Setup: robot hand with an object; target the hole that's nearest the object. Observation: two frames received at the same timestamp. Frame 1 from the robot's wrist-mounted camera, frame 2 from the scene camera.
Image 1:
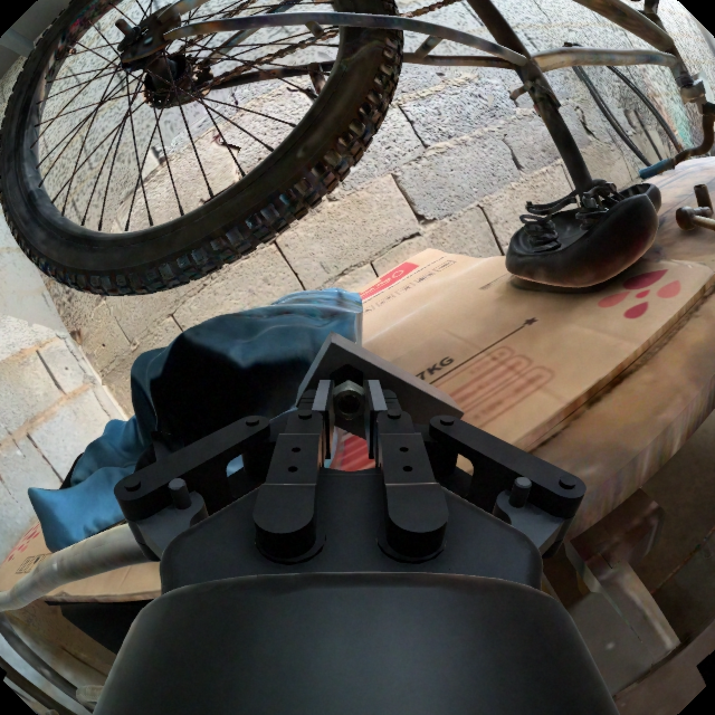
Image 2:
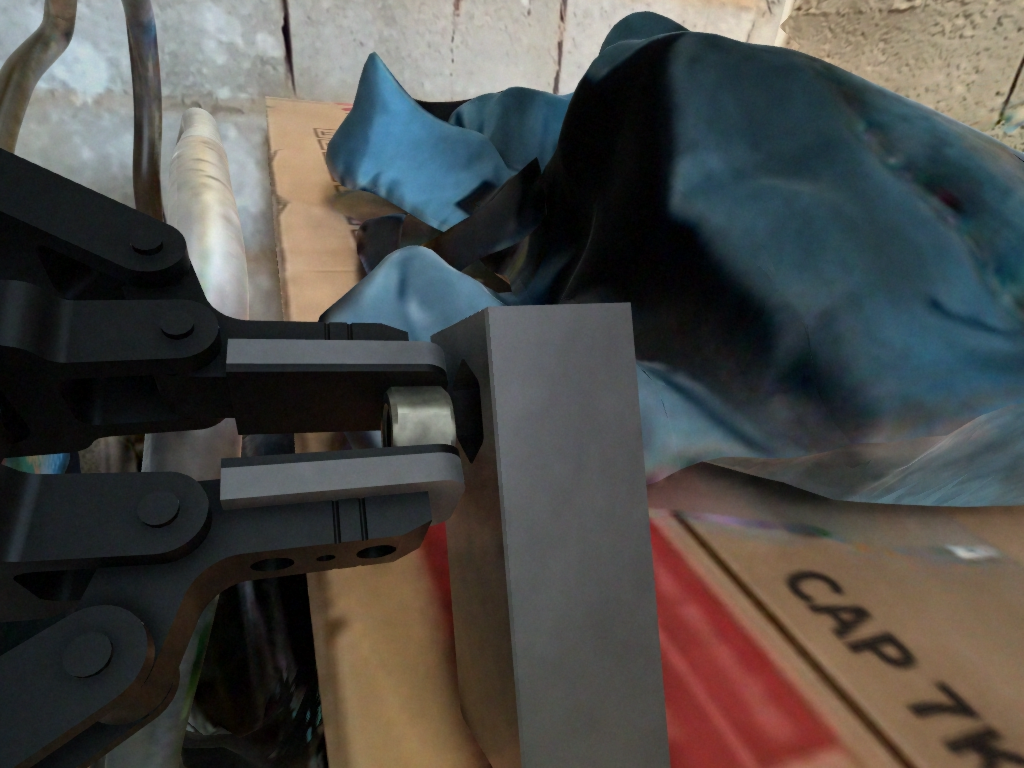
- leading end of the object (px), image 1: (348, 395)
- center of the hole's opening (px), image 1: (347, 383)
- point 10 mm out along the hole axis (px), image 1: (348, 390)
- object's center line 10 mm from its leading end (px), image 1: (348, 403)
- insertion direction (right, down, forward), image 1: [-0.09, -0.28, 0.96]
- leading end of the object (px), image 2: (445, 430)
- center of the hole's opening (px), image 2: (467, 411)
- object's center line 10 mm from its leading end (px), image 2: (392, 432)
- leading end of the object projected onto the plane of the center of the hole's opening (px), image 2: (461, 428)
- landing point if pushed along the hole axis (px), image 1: (348, 393)
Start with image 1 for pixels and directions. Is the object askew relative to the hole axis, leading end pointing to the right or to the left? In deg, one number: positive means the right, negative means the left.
3
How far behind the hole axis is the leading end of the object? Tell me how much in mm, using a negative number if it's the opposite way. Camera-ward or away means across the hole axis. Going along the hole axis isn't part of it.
6
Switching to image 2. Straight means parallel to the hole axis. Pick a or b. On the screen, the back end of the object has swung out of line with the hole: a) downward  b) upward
b
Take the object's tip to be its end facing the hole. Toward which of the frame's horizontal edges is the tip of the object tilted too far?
Toward the bottom edge
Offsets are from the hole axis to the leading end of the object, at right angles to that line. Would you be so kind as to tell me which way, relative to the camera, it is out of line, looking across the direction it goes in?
Away from the camera
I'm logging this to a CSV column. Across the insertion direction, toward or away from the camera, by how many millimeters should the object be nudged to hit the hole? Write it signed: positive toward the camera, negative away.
5
